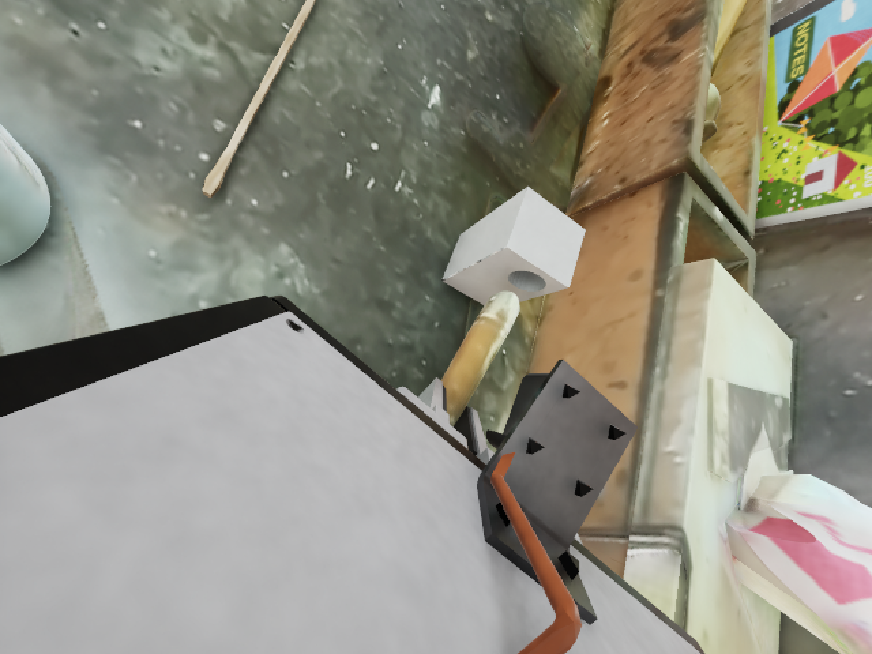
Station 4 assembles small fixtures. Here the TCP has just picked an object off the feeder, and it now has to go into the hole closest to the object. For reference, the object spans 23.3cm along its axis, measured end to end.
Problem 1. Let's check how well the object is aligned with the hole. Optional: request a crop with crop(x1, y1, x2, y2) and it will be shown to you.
crop(400, 180, 640, 420)
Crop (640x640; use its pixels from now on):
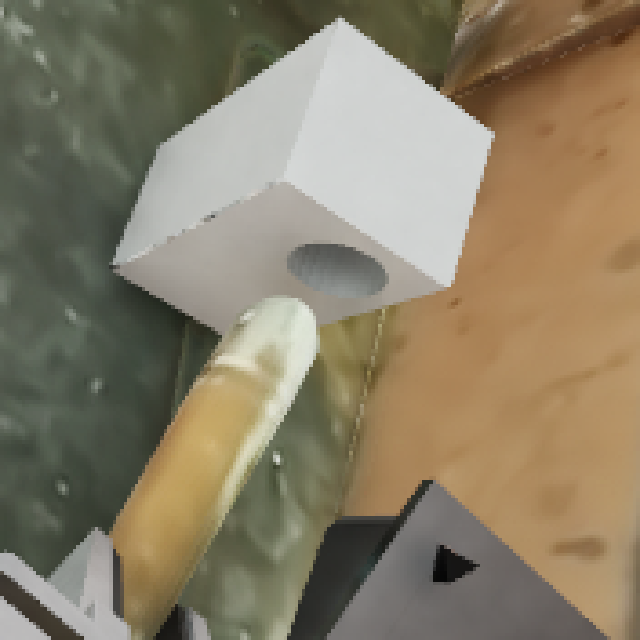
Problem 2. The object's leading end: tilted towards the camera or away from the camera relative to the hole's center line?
away
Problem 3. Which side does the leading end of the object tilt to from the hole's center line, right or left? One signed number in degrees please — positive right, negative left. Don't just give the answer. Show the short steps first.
Leading end at (290, 310)
50 mm back along its center line: (178, 508)
If it were straight, that would be at (217, 528)
The difference has a component of 43.0 px left
At about 5.08 px/mm, that's 43.0 / 5.08 = 8.5 mm
Its back end leans asin(8.5 / 50) = 10° that way, so its leading end points right
Final answer: 10
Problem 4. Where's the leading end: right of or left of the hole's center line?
left
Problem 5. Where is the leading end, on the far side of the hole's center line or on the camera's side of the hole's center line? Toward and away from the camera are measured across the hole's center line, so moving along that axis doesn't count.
camera's side
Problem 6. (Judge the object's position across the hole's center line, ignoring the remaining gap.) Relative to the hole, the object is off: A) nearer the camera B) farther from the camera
A
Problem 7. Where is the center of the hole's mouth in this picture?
(336, 271)
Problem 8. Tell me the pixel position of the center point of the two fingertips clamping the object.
(127, 599)
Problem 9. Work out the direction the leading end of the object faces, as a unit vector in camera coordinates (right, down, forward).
[0.50, -0.81, 0.30]
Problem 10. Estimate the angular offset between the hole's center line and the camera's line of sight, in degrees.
62
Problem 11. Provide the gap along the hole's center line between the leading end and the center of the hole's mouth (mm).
16.7
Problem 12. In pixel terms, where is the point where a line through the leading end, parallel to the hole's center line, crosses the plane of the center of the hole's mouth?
(312, 244)
